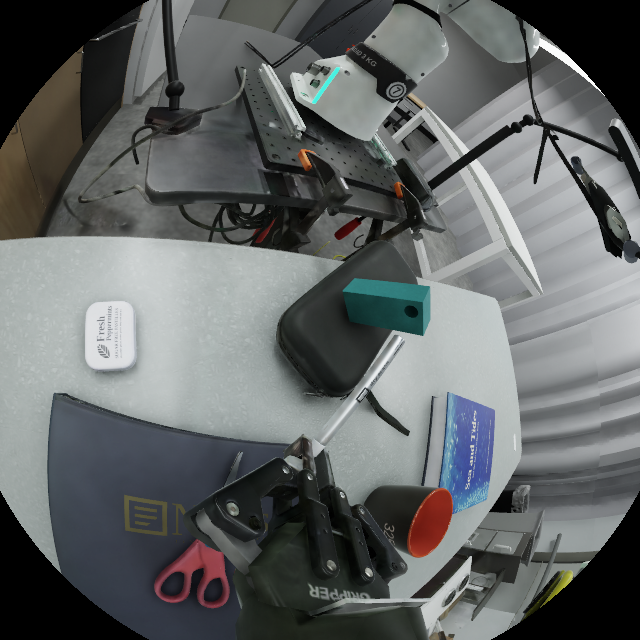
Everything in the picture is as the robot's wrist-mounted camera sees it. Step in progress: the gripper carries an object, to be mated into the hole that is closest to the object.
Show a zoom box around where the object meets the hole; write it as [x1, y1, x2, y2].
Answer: [340, 290, 440, 390]
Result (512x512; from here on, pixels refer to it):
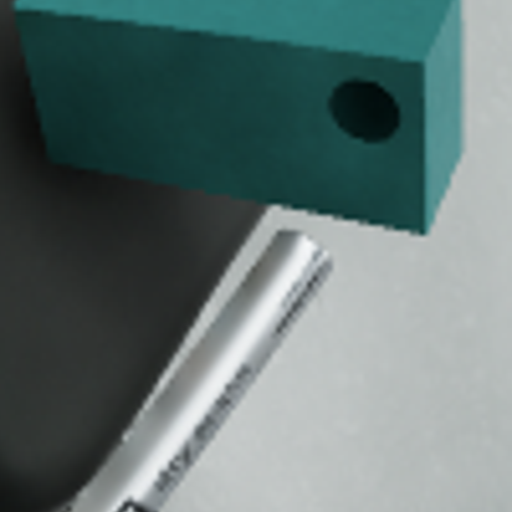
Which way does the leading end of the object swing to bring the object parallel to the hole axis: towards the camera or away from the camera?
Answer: Away
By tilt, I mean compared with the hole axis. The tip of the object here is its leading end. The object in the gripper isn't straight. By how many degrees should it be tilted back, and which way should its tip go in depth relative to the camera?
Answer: 23°, tip away from the camera
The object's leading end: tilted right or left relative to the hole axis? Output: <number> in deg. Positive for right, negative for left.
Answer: 6
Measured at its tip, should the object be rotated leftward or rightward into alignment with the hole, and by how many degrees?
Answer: Leftward, 6°
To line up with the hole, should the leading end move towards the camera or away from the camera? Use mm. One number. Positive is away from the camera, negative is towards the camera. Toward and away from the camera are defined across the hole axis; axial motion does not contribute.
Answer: -7.7
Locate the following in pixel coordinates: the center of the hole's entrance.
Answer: (364, 111)
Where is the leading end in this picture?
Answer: (307, 247)
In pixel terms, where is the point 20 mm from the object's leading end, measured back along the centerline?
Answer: (232, 352)
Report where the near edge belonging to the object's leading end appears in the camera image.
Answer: (311, 236)
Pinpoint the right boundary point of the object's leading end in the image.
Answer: (334, 266)
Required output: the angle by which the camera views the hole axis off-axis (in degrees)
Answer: 40
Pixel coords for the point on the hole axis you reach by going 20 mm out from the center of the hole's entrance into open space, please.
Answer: (323, 187)
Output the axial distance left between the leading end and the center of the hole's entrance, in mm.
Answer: 25.3
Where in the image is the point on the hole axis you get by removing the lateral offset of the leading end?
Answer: (311, 209)
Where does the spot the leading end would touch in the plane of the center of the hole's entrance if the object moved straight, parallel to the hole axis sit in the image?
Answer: (359, 148)
